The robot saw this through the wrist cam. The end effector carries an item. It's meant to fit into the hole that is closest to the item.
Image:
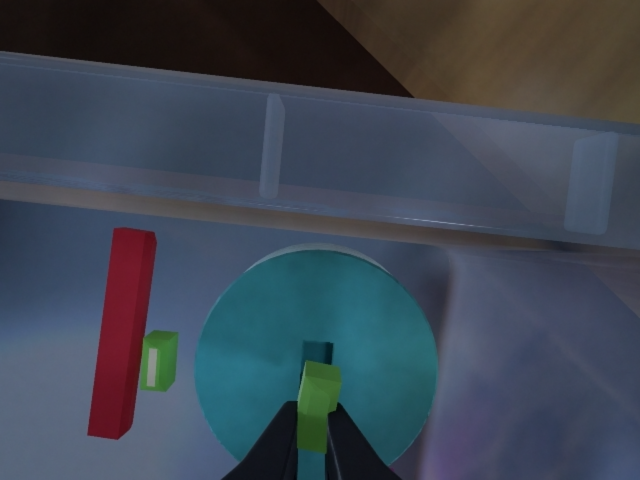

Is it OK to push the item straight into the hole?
No. Turn the item 7.2° anticlockwise, as seen from its back end. Then push it straight in.
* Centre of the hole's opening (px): (316, 372)
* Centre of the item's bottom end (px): (315, 396)
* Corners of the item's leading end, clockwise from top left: (305, 360), (339, 366), (325, 432), (291, 425)
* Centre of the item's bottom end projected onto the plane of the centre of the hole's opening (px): (316, 370)
